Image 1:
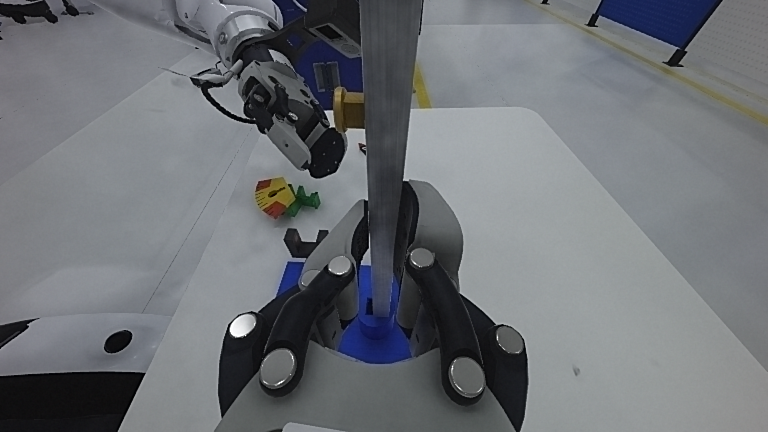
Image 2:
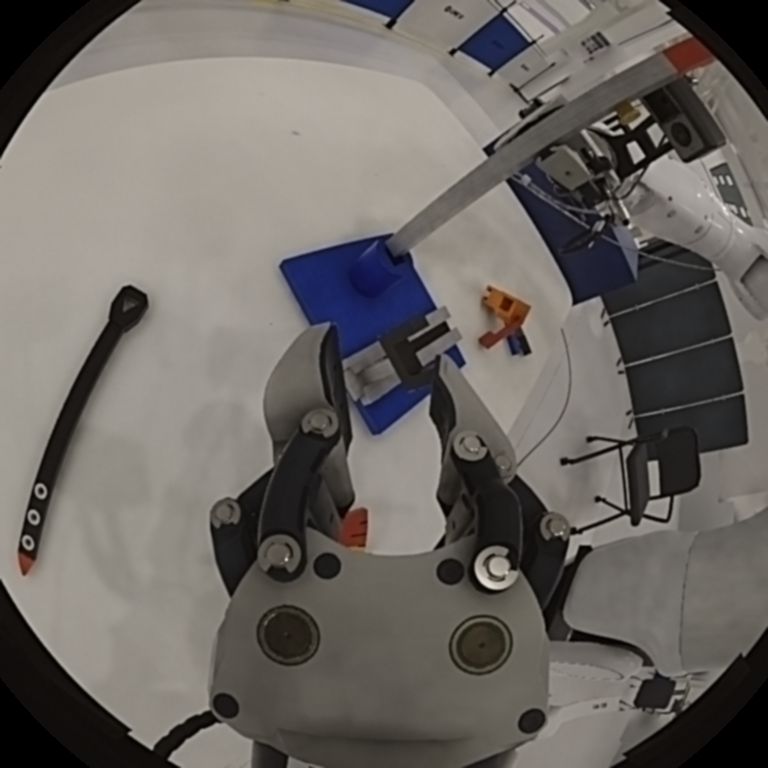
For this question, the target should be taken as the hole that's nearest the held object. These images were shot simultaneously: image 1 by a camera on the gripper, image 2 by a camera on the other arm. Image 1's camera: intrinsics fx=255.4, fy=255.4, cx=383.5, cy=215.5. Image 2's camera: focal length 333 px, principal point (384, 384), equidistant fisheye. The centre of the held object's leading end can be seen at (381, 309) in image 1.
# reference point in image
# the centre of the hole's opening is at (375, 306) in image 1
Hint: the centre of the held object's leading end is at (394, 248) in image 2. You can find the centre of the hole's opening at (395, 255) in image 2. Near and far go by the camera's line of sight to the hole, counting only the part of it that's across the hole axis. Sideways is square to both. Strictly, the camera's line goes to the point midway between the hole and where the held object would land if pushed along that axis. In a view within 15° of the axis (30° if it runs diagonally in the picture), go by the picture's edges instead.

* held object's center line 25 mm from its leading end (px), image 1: (381, 298)
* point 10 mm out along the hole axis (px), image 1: (374, 302)
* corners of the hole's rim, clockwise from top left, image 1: (367, 298), (383, 298), (382, 315), (366, 314)
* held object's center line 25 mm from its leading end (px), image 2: (416, 230)
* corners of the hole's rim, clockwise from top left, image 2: (384, 249), (397, 246), (406, 262), (394, 266)
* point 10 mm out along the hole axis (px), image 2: (403, 249)
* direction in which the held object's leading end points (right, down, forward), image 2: [-0.59, 0.25, 0.77]
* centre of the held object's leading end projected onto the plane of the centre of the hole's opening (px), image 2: (394, 249)
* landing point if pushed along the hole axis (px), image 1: (381, 309)
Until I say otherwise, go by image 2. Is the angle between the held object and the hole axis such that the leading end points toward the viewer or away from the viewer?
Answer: toward
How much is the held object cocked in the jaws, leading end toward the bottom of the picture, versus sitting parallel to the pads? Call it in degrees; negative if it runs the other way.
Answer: -0.4
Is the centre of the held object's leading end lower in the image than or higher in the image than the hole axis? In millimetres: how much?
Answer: higher, 5 mm
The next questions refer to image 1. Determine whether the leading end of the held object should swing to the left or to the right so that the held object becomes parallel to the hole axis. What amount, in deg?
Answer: right, 0.8 degrees
